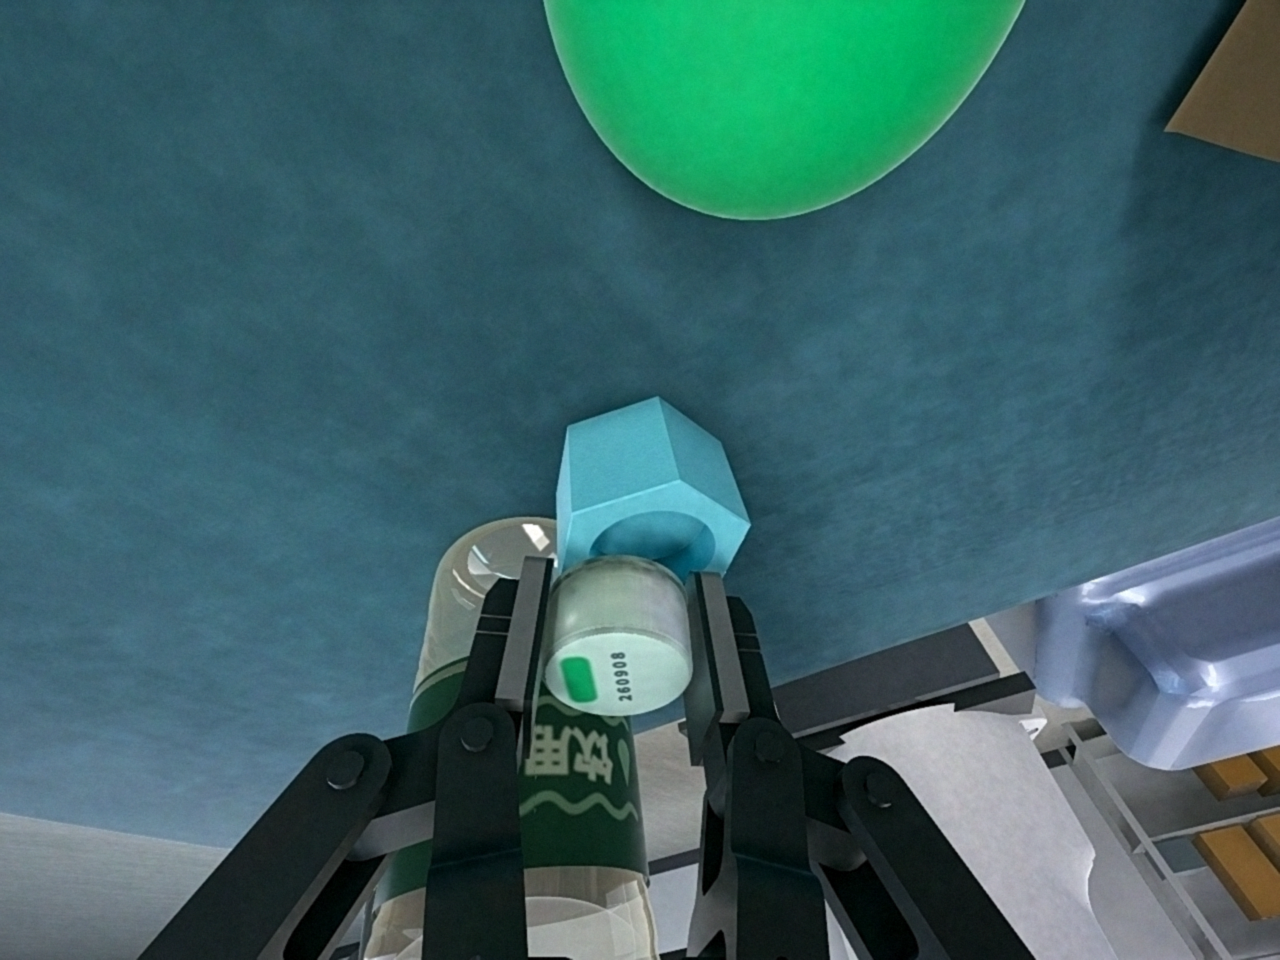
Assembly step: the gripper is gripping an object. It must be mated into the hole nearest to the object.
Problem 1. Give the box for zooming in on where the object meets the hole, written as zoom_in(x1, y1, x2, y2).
zoom_in(430, 270, 850, 690)
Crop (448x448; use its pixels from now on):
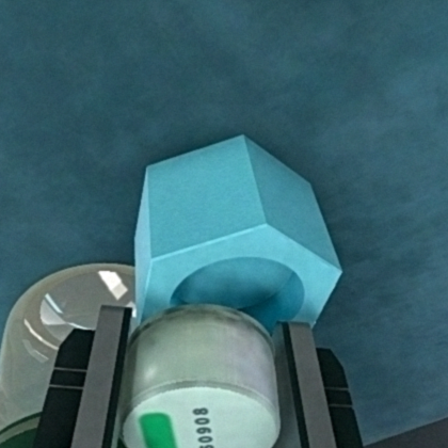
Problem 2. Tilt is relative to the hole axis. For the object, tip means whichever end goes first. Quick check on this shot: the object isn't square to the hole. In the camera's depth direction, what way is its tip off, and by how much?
Away from the camera, 7°
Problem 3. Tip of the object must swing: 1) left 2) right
1
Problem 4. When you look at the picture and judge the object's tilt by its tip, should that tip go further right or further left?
The tip should go further left.
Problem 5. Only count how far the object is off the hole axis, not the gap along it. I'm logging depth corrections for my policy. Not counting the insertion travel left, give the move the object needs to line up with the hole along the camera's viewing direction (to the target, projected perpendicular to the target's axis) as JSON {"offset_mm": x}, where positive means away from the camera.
{"offset_mm": 7}
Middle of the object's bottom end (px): x=200, y=355
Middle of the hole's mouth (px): x=237, y=304
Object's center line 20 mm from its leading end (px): x=199, y=434
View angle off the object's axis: 50°
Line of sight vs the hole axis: 52°
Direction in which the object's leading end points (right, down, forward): [-0.02, -0.60, 0.80]
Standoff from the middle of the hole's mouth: 19 mm
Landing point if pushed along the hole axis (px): x=193, y=292
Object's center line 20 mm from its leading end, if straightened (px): x=209, y=439
